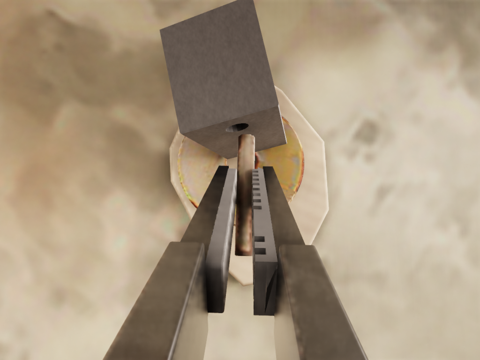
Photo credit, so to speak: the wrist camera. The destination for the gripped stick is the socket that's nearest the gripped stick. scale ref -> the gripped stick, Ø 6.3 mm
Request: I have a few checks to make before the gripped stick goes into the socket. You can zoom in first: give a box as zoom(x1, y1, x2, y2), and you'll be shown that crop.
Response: zoom(180, 80, 310, 210)
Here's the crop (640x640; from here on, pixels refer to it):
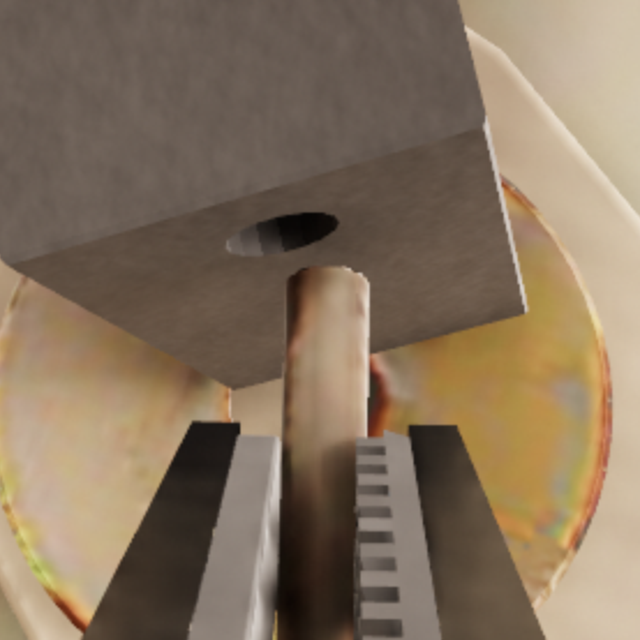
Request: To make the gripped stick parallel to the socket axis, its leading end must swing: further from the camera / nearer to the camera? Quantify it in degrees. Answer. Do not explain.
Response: Nearer, 9 deg
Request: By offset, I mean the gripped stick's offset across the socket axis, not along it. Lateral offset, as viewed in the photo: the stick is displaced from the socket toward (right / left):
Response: Right
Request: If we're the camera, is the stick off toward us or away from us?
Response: away from us
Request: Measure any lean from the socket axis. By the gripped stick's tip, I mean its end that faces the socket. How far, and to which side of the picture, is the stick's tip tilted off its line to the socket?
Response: 13° to the right
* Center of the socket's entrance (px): (282,235)
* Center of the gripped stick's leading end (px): (327,280)
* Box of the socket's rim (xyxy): [225, 212, 338, 255]
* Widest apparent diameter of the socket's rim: 115 px
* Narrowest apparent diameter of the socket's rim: 35 px
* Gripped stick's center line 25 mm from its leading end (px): (321,602)
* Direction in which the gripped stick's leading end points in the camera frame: [0.02, -0.97, 0.25]
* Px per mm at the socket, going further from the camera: 4.1
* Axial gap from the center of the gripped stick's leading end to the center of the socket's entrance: 3.4 mm
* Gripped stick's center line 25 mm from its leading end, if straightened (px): (399,599)
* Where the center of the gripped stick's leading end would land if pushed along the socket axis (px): (317,239)
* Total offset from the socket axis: 4.0 mm
